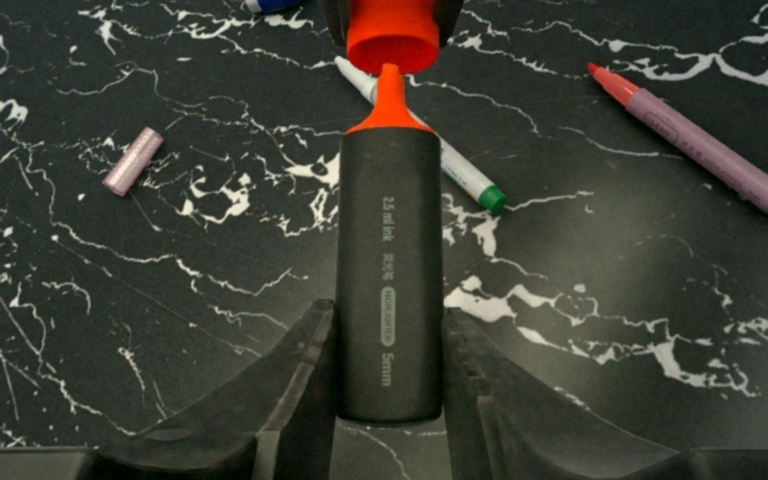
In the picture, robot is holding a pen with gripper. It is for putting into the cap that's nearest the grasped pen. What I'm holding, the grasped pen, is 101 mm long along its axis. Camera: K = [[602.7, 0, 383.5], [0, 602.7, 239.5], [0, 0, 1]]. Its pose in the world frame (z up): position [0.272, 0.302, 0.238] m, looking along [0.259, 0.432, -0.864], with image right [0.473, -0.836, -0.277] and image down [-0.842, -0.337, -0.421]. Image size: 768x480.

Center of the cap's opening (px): (392, 55)
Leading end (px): (390, 63)
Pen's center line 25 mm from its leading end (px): (390, 136)
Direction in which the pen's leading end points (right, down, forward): [0.01, -0.92, 0.39]
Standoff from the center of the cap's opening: 0.0028 m
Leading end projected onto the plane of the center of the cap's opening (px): (390, 56)
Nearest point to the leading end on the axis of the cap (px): (392, 62)

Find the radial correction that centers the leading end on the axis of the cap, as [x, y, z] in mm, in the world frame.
[0.3, -0.5, 0.0]

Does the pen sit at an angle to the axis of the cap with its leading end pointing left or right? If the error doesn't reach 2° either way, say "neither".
neither

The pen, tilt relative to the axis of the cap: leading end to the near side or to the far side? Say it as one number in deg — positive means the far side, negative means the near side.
-4.6

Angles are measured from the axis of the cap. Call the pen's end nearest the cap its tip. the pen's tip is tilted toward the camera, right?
yes

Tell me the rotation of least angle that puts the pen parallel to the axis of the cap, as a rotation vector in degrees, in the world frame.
[-2, 4, 0]

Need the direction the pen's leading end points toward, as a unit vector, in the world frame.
[0.88, 0.47, 0.05]

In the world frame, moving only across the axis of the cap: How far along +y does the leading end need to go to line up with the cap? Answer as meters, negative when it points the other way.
-0.0005
